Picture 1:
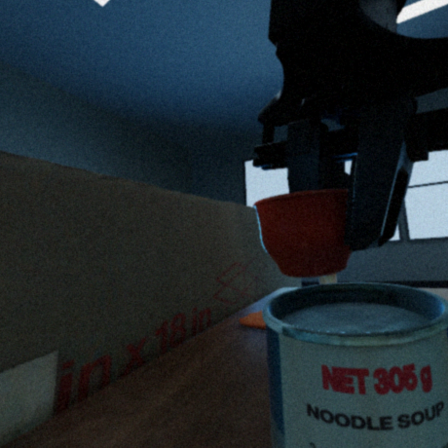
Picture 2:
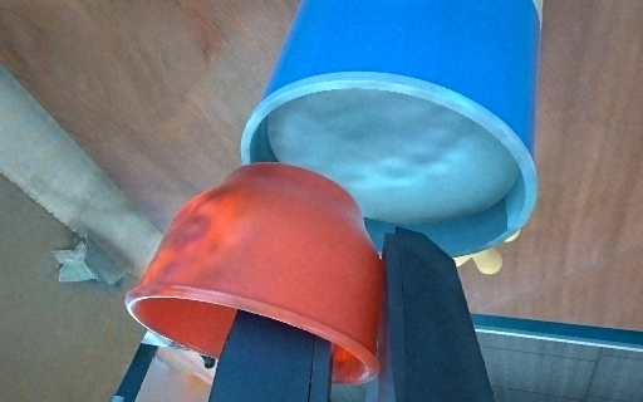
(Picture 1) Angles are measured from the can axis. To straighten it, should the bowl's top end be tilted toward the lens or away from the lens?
Away from the lens, 3 degrees.
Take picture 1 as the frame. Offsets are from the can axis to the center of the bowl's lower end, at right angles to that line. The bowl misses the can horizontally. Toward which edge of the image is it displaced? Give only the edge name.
left
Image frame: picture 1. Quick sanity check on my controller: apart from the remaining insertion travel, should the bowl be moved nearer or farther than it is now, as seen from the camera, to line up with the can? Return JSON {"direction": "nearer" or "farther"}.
{"direction": "nearer"}
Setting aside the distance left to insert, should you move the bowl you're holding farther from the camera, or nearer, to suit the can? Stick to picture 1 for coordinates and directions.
Nearer
